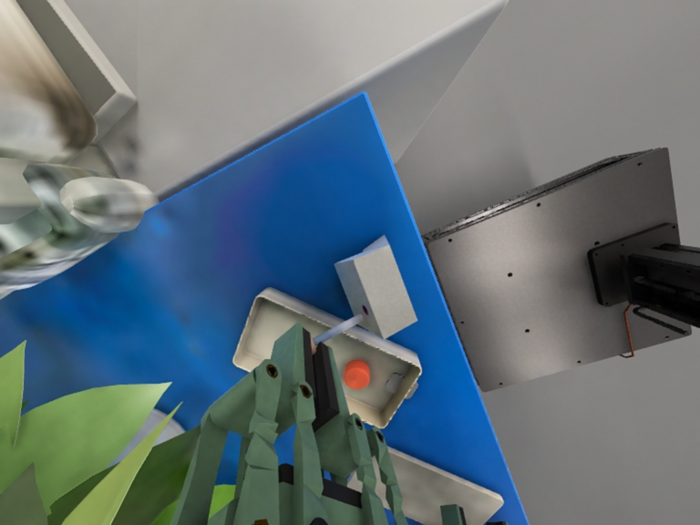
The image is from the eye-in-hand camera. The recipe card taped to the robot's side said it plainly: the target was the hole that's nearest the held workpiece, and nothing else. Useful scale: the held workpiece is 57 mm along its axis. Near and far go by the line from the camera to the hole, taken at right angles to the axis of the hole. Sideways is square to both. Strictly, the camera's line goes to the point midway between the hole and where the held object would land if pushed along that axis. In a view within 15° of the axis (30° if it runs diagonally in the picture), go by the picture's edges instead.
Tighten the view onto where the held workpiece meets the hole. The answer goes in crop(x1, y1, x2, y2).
crop(310, 270, 410, 370)
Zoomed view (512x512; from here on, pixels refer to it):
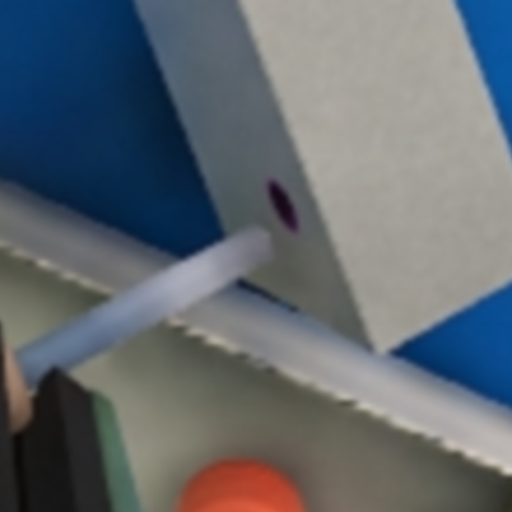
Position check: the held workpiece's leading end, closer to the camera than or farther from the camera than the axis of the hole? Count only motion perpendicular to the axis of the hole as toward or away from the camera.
Farther
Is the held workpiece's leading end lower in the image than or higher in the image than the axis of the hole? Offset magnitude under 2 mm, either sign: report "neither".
Lower
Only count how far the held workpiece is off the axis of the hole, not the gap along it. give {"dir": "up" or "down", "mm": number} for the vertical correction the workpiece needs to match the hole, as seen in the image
{"dir": "up", "mm": 3}
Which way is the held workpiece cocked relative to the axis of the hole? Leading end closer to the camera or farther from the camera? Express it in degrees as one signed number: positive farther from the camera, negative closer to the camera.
-1
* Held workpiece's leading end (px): [266, 240]
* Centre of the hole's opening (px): [282, 205]
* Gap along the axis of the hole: 2 mm
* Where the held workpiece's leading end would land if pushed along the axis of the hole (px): [277, 234]
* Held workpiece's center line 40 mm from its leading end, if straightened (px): [23, 363]
